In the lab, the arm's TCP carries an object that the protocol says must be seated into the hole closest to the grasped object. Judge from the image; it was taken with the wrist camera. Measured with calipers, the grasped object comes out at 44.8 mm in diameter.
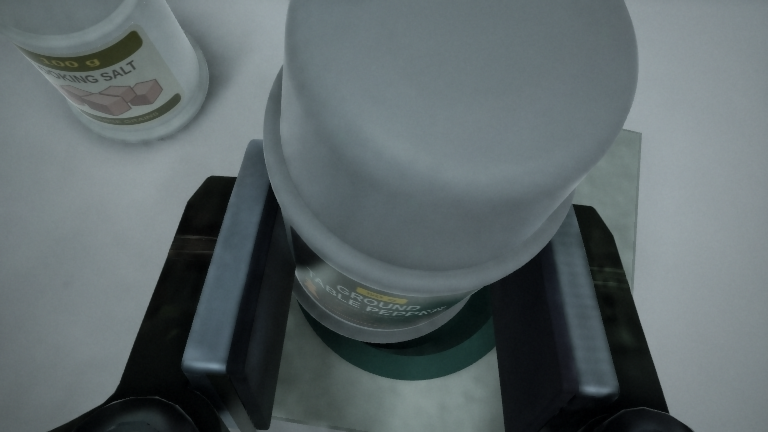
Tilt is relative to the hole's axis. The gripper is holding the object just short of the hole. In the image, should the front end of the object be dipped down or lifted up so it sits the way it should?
up
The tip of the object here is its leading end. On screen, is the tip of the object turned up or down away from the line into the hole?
down
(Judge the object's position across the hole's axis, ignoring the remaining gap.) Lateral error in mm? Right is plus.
-8.6 mm
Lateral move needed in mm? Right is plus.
8.6 mm
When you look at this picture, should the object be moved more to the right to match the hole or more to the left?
right
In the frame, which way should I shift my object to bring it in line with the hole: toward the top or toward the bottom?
bottom
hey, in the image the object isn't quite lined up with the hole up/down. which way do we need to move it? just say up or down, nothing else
down
